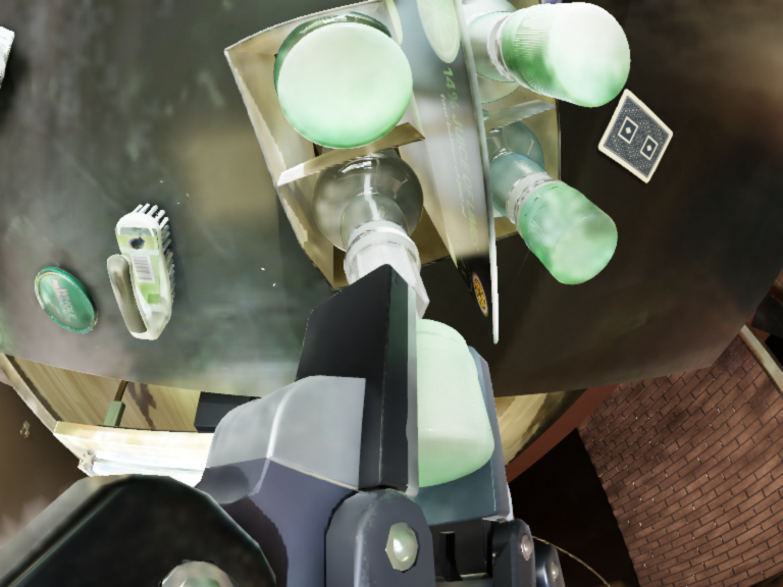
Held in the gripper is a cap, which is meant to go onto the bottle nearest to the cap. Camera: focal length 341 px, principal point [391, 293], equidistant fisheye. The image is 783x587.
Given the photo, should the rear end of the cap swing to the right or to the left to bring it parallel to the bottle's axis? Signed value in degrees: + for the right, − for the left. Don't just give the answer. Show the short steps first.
Leading end at [407, 362]
20 mm back along its center line: [419, 452]
If it were straight, that would be at [429, 451]
The difference has a component of 10.2 px to the left
At about 5.96 px/mm, that's 10.2 / 5.96 = 1.7 mm
Its rear end leans asin(1.7 / 20) = 5° that way, so its leading end points to the right
=> +5
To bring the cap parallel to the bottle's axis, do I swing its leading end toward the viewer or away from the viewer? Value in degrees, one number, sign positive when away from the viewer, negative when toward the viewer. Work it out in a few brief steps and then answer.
If it were straight, the cap would be seen about 53° from end-on
It's seen about 51° from end-on
Its rear end leans 53 - 51 = 2° toward the viewer, so its leading end points away from the viewer
=> -2
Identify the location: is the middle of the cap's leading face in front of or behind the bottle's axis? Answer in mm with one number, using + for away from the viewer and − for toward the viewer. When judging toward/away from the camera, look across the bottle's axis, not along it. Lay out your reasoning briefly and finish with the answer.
Leading end at [407, 362], bottle at [392, 308]
Gap along the axis ≈ 25.9 mm
Pushed straight on, it lands at [388, 283]
Its miss has a component of 24.8 px toward the viewer
Scale that way ≈ 2.83 px/mm
Offset = 24.8 / 2.83 = 8.8 mm
=> -8.8
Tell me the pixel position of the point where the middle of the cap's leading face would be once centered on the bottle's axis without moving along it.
[410, 385]
